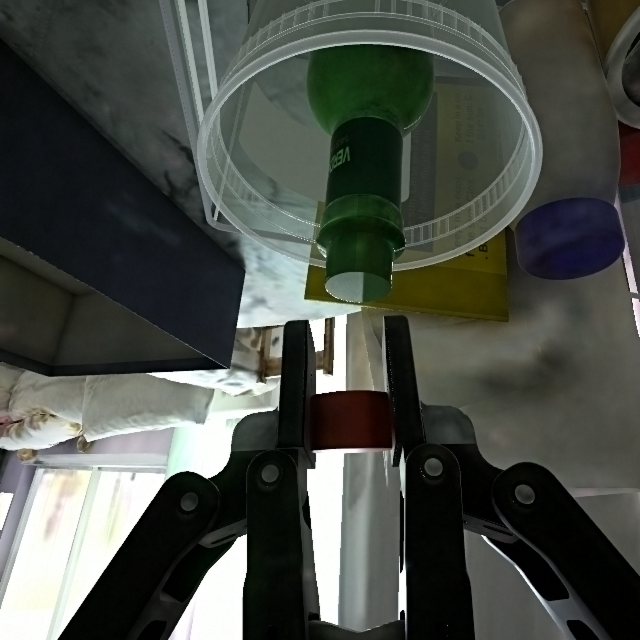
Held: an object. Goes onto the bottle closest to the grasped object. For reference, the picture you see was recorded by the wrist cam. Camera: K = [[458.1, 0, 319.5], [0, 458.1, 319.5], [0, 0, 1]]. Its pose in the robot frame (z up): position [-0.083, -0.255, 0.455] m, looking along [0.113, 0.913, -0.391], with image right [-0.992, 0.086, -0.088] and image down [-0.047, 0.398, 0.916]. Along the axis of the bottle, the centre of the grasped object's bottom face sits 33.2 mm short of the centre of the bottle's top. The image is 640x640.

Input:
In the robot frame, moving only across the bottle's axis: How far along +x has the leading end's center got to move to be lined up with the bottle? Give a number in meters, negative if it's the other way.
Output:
-0.0007

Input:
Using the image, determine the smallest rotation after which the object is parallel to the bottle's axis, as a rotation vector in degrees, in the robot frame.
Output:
[5, 6, 0]

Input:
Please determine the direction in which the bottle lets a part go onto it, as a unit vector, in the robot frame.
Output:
[0.00, 0.00, -1.00]

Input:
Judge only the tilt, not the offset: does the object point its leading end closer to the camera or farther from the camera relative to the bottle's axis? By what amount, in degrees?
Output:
closer, 5°

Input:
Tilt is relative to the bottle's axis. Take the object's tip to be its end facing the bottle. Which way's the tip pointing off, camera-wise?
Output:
Toward the camera.

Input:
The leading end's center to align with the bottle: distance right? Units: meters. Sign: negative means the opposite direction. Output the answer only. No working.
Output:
+0.0006

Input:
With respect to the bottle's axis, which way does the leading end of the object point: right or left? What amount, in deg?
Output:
left, 7°

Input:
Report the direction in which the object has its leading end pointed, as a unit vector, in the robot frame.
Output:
[0.11, -0.09, -0.99]

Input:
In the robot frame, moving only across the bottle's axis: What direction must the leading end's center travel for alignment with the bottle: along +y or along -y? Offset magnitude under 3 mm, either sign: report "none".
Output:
none

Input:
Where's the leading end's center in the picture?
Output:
(349, 397)

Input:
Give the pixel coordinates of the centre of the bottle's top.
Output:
(358, 288)

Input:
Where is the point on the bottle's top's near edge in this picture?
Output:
(359, 271)

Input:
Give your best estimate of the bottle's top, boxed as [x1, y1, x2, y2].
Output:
[324, 271, 391, 302]

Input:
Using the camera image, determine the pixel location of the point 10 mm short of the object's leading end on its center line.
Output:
(351, 434)

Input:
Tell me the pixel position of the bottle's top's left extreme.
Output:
(324, 286)

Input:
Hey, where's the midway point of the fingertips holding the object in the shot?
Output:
(346, 332)

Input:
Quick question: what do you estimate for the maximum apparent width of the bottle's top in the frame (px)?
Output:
67 px

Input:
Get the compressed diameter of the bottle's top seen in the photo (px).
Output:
31 px

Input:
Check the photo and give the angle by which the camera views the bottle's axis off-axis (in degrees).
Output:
63°

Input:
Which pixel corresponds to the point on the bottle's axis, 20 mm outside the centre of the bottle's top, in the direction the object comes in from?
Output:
(354, 350)

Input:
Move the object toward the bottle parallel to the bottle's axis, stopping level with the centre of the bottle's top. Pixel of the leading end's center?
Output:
(355, 290)

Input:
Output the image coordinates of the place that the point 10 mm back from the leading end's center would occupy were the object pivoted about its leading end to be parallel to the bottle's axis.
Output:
(346, 433)

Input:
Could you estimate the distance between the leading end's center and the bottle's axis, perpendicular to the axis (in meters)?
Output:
0.0020 m
